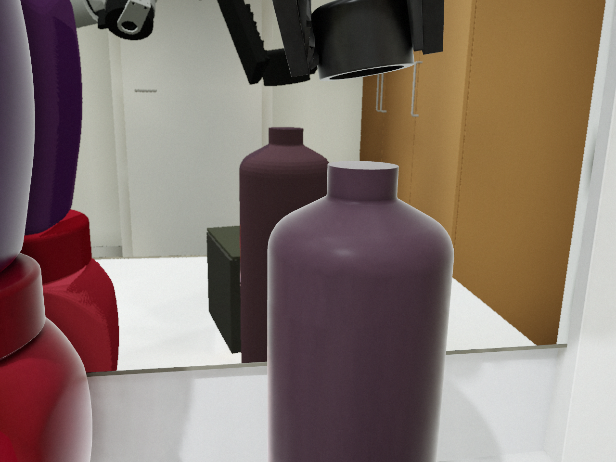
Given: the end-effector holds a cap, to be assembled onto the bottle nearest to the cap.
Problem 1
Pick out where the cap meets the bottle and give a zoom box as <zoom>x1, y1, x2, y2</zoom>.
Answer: <zoom>200, 0, 470, 270</zoom>
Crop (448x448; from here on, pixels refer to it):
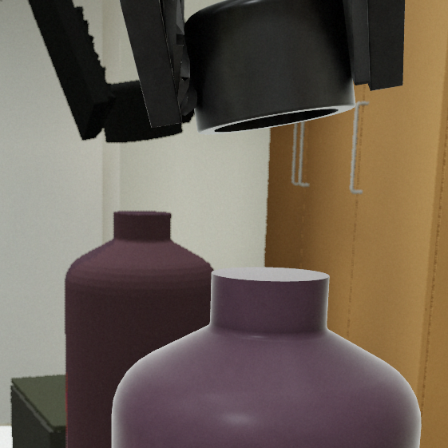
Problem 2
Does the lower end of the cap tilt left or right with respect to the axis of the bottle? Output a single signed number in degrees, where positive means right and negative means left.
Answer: 10.1
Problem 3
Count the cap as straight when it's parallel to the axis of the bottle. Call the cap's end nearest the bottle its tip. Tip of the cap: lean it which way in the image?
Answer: Left
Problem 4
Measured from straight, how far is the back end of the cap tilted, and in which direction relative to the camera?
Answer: 2.1°, away from the camera
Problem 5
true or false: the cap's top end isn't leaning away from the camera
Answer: false
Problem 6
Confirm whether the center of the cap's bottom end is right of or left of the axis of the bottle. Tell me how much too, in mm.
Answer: 0.2 mm left
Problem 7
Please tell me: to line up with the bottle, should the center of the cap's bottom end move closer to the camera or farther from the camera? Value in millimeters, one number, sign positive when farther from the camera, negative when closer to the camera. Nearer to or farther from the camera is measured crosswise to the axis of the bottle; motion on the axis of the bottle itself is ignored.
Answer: -1.6
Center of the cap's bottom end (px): [275, 120]
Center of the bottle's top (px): [270, 273]
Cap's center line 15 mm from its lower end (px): [266, 48]
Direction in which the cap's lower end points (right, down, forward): [0.15, 0.97, 0.18]
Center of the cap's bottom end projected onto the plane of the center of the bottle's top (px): [269, 272]
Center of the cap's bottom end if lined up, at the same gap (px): [276, 120]
